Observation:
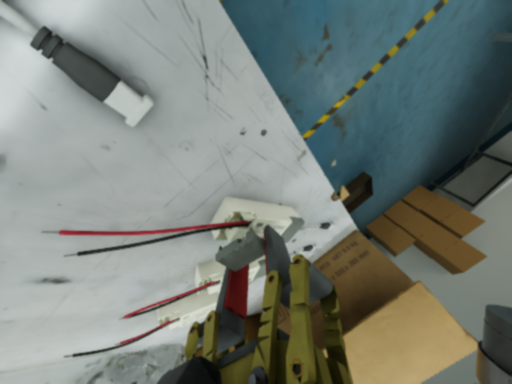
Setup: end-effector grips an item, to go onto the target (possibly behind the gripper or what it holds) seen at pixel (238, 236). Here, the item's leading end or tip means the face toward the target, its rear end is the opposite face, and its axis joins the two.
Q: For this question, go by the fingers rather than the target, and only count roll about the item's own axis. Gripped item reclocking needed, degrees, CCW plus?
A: +8°
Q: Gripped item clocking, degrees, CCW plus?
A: -8°
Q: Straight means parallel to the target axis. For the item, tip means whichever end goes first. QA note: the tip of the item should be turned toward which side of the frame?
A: Left
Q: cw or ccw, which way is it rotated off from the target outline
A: cw
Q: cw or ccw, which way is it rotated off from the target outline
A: cw
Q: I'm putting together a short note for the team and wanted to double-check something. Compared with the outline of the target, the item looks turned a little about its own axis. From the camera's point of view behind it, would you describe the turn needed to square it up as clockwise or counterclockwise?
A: Counterclockwise
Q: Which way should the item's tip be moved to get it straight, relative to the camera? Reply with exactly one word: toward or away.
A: toward
